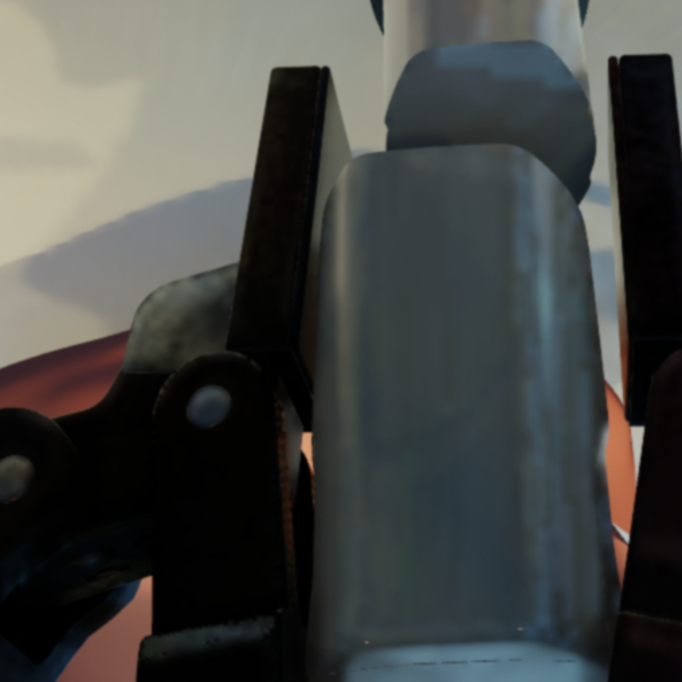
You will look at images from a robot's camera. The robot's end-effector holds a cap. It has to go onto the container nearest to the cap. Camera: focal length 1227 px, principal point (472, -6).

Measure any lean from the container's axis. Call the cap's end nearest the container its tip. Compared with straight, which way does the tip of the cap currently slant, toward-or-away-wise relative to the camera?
Toward the camera
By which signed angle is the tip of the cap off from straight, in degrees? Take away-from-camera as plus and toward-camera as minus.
-6°
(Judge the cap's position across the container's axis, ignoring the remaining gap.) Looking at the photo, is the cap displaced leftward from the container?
Yes
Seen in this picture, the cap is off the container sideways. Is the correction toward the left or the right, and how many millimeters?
Toward the right, 4.4 mm
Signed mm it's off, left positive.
4.4 mm
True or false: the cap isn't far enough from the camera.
False
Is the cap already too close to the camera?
No
